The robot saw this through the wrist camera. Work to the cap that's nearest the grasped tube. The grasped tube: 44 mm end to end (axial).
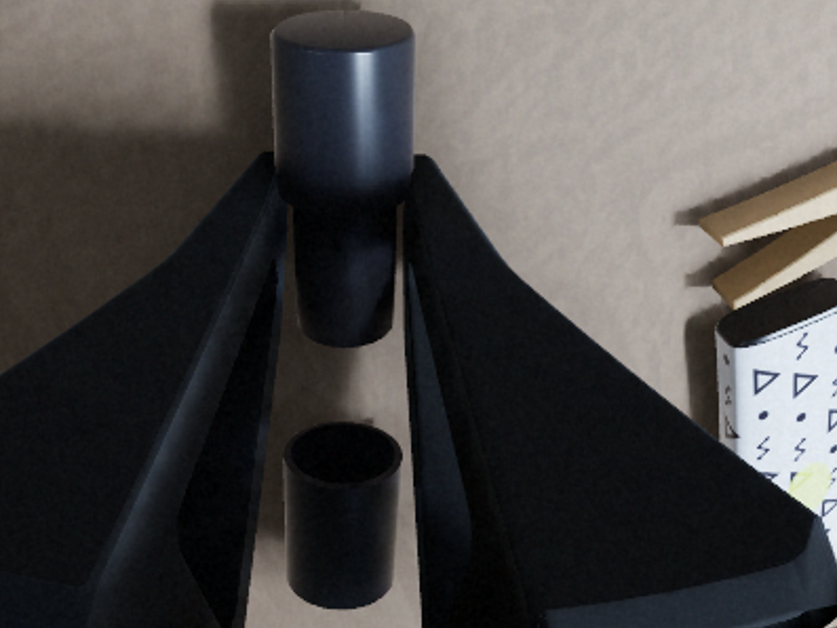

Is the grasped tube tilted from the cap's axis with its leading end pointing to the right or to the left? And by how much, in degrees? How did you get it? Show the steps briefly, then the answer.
Leading end at [345, 318]
30 mm back along its center line: [344, 130]
If it were straight, that would be at [349, 118]
The difference has a component of 5.4 px to the left
At about 7.79 px/mm, that's 5.4 / 7.79 = 0.7 mm
Its tail end leans asin(0.7 / 30) = 1° that way, so its leading end points to the right
Answer: Right, 1°

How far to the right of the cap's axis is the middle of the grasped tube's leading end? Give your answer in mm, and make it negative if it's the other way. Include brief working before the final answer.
Leading end at [345, 318], cap at [343, 452]
Gap along the axis ≈ 23.5 mm
Pushed straight in, it lands at [342, 445]
Its miss has a component of 0.5 px to the left
Scale that way ≈ 6.72 px/mm
Offset = 0.5 / 6.72 = 0.1 mm
Answer: -0.1

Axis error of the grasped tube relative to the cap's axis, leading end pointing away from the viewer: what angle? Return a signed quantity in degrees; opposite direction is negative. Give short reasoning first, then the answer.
If it were straight, the grasped tube would be seen about 61° from end-on
It's seen about 53° from end-on
Its tail end leans 61 - 53 = 8° toward the viewer, so its leading end points away from the viewer
Answer: 8

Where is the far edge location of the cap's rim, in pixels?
[343, 424]

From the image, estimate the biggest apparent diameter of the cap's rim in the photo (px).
105 px

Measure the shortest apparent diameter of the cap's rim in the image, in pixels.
59 px

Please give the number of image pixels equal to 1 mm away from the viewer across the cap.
3.8
